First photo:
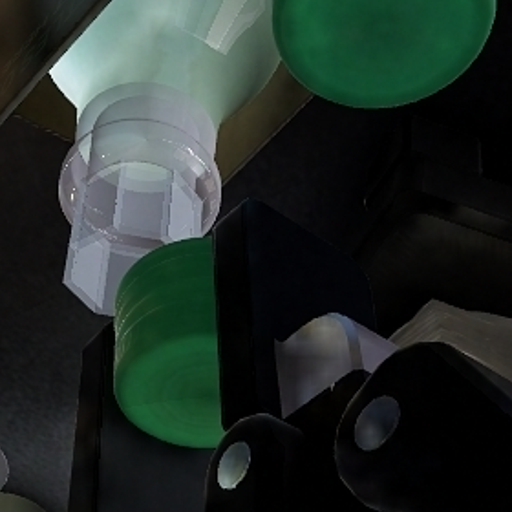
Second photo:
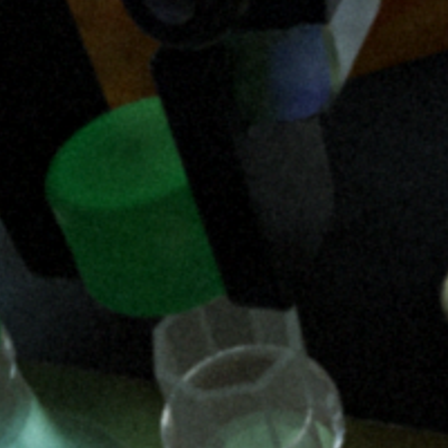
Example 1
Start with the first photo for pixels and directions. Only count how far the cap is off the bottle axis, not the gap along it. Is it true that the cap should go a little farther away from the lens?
Yes
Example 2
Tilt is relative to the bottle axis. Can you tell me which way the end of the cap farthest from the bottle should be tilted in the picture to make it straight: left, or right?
Left
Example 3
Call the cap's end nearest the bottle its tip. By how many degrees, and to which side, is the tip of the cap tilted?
3.1° to the left
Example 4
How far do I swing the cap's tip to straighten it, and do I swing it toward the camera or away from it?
2.1°, toward the camera
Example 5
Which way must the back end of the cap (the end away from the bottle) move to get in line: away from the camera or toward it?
Away from the camera
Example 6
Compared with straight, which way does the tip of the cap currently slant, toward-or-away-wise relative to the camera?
Away from the camera
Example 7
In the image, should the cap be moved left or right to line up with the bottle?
Left
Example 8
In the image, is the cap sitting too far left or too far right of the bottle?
Right
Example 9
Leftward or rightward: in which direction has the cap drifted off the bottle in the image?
Rightward
